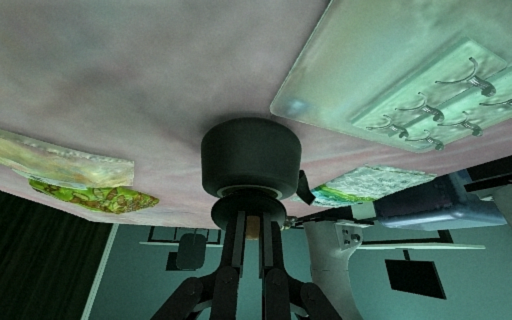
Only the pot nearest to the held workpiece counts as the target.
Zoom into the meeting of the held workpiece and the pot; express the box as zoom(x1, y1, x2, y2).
zoom(190, 150, 300, 260)
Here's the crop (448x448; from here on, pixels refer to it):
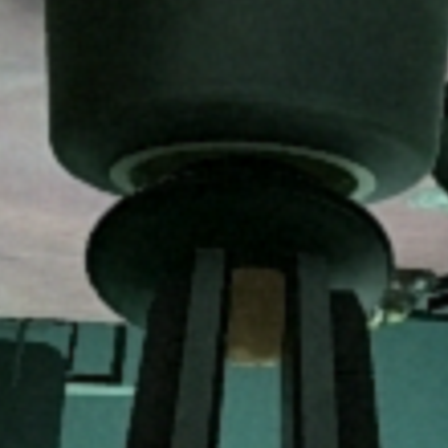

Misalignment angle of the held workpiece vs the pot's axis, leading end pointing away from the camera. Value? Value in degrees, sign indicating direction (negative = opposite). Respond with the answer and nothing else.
23

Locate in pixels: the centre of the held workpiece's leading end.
(241, 220)

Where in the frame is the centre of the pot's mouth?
(243, 184)

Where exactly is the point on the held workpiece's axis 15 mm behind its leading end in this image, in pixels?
(239, 285)

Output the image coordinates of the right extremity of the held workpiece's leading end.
(342, 223)

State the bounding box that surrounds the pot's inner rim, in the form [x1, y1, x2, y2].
[127, 148, 357, 212]

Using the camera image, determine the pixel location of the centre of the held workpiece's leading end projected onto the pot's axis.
(241, 227)
